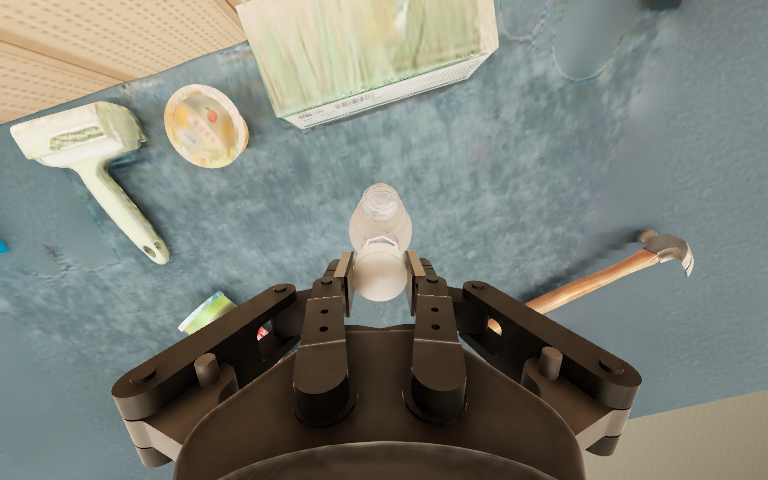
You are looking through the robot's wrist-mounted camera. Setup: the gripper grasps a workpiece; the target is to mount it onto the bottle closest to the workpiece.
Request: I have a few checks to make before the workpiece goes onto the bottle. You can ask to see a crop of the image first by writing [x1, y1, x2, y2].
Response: [340, 210, 440, 310]
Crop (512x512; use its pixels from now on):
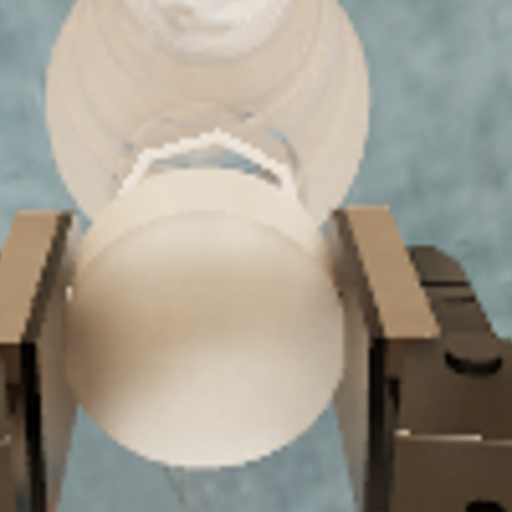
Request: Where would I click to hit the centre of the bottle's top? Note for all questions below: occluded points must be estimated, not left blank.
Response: (207, 229)
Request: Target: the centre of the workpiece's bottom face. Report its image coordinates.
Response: (204, 291)
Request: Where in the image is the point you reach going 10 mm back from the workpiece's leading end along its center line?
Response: (204, 330)
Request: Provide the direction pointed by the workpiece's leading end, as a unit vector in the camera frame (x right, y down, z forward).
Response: [-0.01, -0.33, 0.94]
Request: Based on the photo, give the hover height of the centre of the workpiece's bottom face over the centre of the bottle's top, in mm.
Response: 11
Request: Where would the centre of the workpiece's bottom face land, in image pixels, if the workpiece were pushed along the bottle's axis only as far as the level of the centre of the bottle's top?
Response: (204, 257)
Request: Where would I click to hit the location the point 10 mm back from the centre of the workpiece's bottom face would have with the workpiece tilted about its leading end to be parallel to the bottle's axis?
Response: (203, 326)
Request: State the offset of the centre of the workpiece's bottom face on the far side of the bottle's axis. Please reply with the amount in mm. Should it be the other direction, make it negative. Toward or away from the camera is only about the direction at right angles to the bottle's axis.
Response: 4
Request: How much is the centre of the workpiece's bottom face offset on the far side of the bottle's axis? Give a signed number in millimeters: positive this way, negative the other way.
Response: 4
